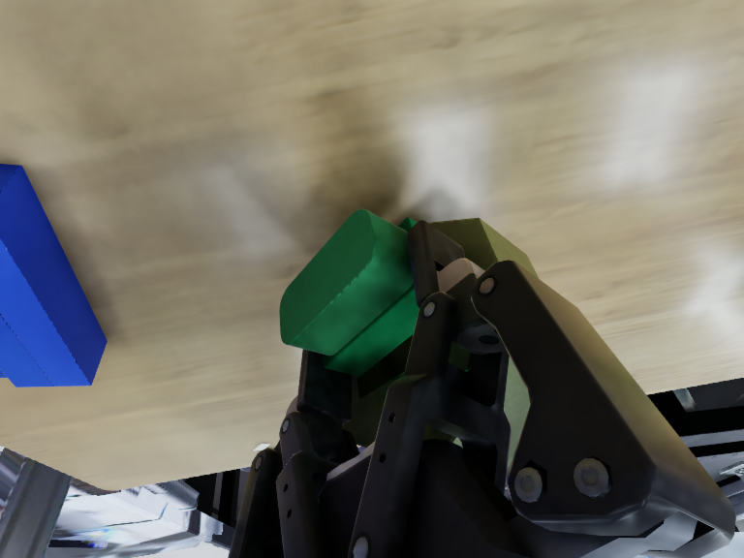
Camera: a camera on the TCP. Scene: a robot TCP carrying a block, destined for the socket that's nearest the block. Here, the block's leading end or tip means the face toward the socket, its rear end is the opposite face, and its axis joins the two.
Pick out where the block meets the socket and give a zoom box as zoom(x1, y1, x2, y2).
zoom(250, 160, 550, 460)
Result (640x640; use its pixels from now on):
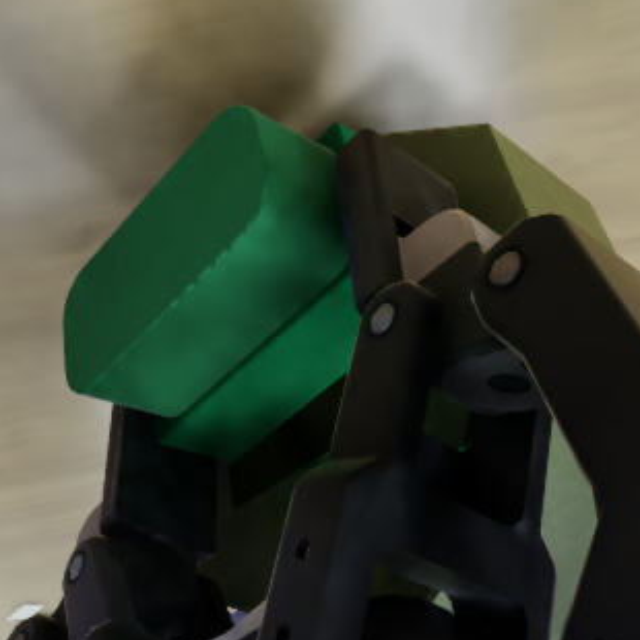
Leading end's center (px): [316, 316]
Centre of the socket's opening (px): [332, 365]
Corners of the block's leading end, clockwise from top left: [210, 341], [406, 158], [460, 282], [232, 464]
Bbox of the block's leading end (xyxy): [210, 158, 460, 464]
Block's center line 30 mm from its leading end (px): [194, 269]
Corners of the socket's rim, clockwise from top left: [219, 376], [438, 211], [486, 350], [233, 511]
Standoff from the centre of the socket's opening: 6 mm
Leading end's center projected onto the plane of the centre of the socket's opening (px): [336, 325]
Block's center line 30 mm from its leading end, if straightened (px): [198, 258]

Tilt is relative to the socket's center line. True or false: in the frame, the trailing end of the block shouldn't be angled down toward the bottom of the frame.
True

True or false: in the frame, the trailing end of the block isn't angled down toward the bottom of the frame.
False

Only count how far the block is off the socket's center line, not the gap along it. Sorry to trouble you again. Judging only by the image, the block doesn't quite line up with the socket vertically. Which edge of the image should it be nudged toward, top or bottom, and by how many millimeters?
Bottom, 7 mm

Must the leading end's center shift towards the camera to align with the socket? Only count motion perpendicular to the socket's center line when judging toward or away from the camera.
Yes

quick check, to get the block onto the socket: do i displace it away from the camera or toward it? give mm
toward the camera, 4 mm

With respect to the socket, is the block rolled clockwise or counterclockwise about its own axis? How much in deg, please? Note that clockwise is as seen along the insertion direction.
Counterclockwise, 2 deg

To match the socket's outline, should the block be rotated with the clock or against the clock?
with
